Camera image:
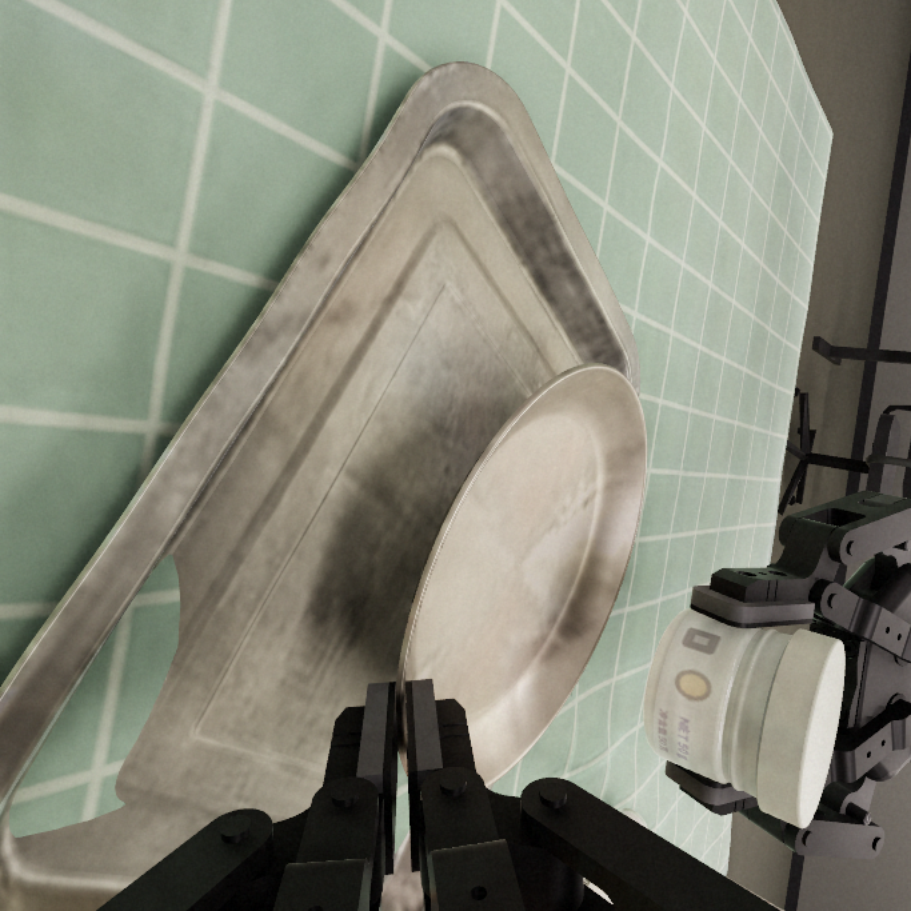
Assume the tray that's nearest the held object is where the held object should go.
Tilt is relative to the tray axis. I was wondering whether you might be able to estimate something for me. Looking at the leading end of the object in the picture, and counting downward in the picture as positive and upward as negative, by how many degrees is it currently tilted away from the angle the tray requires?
-6.7°

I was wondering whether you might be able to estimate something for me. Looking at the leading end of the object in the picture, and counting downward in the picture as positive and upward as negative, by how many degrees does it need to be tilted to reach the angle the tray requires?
+6.7°

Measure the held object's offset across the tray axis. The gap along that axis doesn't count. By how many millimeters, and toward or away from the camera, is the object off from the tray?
23.5 mm away from the camera.

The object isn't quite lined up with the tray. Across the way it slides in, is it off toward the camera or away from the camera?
away

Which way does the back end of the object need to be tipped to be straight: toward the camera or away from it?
The back end needs to be tipped toward the camera.

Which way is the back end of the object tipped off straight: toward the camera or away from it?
The back end is tipped away from the camera.

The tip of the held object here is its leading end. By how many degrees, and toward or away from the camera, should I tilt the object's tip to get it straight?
5.1 degrees, away from the camera.
